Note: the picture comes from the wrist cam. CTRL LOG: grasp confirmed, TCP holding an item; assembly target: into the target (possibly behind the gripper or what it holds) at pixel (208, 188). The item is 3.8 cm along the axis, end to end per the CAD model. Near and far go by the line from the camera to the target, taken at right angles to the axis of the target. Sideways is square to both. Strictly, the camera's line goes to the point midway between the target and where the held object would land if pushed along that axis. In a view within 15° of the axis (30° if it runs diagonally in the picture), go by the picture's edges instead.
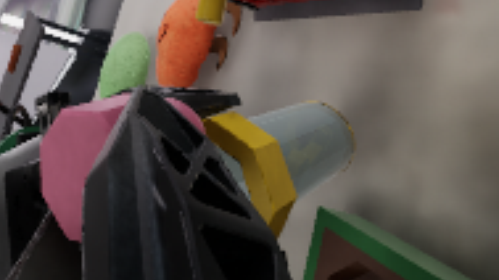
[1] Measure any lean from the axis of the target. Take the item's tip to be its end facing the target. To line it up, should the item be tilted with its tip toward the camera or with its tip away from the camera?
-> Tilt it 3° with its tip toward the camera.
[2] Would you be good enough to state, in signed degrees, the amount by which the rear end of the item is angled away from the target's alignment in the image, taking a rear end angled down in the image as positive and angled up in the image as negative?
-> +4°
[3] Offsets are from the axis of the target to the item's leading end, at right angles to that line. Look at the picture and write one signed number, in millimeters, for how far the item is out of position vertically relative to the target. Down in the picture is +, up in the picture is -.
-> -15.1 mm
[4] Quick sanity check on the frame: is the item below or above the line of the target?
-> Above
